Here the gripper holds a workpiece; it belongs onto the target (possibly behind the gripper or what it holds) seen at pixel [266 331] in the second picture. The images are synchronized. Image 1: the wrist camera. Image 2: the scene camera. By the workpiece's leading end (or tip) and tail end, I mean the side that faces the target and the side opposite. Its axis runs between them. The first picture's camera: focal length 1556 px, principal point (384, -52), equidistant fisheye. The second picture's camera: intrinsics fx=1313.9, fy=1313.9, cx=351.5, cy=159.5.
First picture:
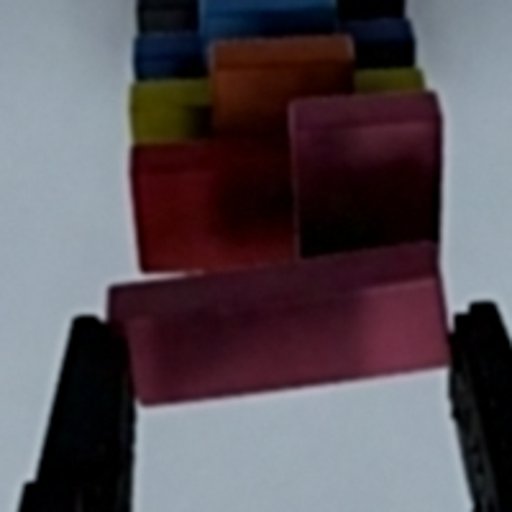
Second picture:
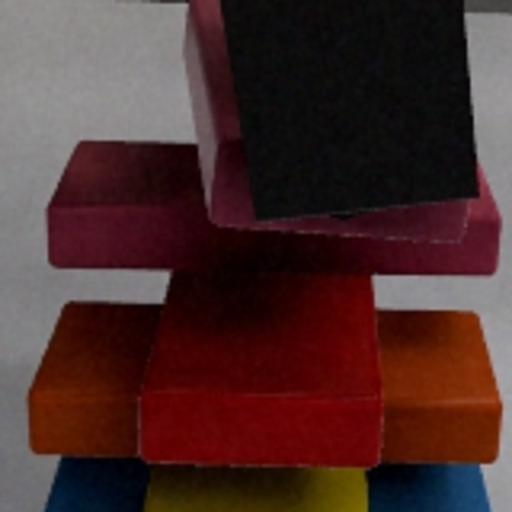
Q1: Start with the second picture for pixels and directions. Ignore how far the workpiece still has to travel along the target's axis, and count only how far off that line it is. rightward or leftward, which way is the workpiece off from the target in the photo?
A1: rightward
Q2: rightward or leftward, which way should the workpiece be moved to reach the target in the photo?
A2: leftward
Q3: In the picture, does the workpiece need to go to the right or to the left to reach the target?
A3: It needs to go to the left.
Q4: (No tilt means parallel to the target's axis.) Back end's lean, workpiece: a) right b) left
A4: a
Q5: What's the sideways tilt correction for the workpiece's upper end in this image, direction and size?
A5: Left, 6°
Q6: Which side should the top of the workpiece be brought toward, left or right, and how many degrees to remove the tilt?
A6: Left, 6°
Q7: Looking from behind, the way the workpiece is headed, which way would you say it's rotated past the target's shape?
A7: Counterclockwise.
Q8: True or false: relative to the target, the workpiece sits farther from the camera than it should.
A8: True
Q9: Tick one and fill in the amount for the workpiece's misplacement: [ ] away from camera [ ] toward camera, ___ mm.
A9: Away from camera, 8.2 mm
